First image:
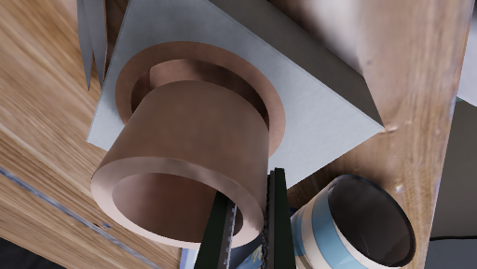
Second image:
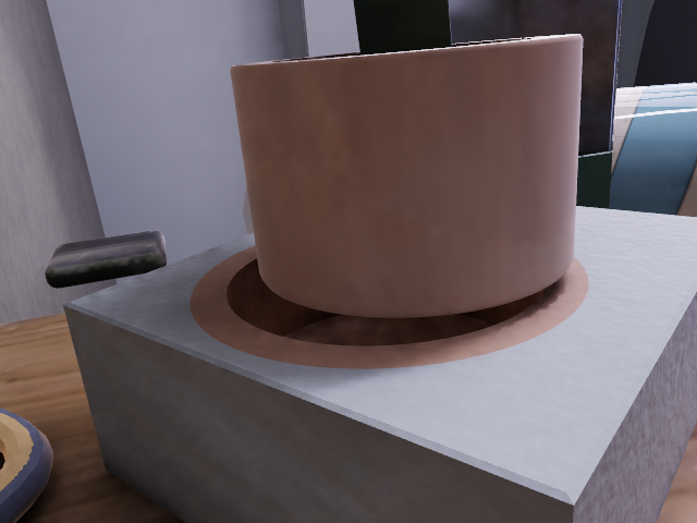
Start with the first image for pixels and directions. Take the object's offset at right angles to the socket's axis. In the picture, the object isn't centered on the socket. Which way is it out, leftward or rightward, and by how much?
Rightward, 4.2 mm
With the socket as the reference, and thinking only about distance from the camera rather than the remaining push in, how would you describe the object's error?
Further from the camera than the target
